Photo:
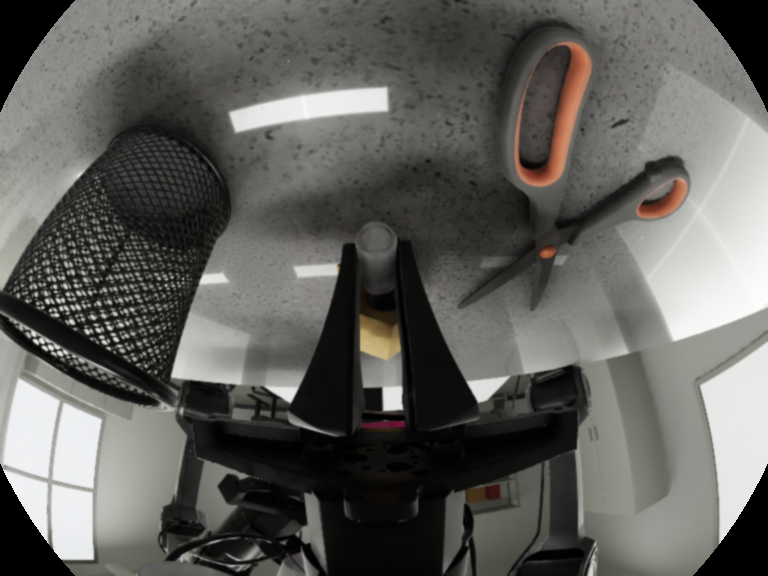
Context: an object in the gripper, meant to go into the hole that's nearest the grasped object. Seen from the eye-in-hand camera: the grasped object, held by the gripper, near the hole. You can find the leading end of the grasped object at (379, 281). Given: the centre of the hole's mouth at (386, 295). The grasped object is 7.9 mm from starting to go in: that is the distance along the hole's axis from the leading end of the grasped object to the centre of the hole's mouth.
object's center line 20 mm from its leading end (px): (377, 257)
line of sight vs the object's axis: 30°
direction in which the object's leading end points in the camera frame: [0.02, 0.47, 0.88]
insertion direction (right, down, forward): [-0.06, 0.58, 0.81]
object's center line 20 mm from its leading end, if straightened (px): (381, 252)
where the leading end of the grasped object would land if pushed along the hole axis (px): (378, 290)
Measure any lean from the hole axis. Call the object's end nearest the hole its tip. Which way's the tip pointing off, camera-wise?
Away from the camera.
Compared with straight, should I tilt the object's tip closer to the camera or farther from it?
Closer to the camera.
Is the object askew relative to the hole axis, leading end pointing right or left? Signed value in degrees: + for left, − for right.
-4
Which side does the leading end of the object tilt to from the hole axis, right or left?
right
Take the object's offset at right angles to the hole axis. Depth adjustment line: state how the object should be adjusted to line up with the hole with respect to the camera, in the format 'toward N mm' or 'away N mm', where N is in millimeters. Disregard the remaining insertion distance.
toward 2.1 mm
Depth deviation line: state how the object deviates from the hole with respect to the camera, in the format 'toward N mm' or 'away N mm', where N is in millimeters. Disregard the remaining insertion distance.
away 2.1 mm
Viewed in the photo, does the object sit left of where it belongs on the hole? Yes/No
Yes
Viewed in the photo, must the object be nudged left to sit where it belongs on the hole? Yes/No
No
